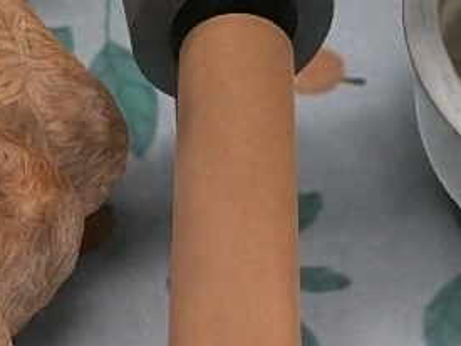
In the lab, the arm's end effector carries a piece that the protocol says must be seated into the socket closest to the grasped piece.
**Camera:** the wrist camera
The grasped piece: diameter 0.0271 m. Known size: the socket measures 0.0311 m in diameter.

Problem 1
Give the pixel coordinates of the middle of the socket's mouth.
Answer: (233, 32)

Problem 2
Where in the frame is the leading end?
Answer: (236, 56)

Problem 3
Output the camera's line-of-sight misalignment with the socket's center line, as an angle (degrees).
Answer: 45°

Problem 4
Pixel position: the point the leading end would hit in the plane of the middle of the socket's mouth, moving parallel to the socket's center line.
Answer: (232, 41)

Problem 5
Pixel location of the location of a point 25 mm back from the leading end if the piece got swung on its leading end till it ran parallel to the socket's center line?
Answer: (258, 140)

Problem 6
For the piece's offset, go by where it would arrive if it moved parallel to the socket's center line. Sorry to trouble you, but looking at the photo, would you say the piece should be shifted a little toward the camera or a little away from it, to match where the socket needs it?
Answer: toward

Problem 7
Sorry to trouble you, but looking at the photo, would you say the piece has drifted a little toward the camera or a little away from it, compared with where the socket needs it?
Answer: away

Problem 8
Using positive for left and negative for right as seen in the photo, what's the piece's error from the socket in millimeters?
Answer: +1 mm

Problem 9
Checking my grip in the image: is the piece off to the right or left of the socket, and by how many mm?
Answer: Left, 1 mm

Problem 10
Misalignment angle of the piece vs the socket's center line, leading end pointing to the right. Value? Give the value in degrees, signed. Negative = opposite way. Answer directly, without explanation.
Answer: 11

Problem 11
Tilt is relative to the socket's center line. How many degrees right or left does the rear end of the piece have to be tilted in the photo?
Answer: 11° right.

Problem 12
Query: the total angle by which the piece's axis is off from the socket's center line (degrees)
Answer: 12°

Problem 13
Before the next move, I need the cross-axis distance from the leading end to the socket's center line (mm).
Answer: 3 mm
